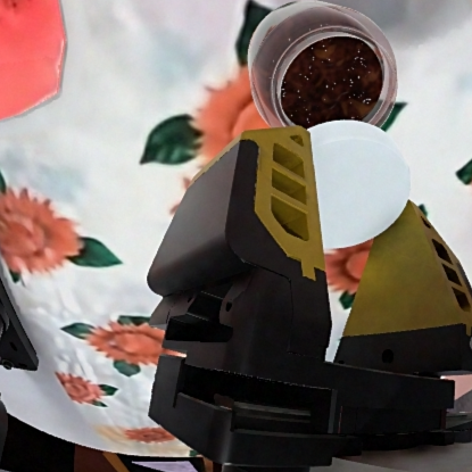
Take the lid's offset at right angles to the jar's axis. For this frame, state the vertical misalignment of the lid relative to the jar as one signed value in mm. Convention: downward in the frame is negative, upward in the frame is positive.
-32.8 mm
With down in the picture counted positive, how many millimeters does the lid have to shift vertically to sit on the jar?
-32.8 mm
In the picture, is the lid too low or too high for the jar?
It's too low in the picture.
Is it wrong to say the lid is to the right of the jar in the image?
Yes
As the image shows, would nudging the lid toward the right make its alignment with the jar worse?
No
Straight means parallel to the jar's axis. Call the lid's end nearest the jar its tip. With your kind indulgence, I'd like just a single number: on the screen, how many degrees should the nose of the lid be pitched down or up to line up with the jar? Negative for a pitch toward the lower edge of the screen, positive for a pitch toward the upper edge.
-4°
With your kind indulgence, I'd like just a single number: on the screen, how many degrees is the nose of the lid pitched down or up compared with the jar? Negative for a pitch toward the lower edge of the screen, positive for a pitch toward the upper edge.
+4°
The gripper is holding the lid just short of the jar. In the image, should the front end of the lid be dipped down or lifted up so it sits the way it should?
down
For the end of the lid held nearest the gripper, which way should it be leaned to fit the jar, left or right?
right
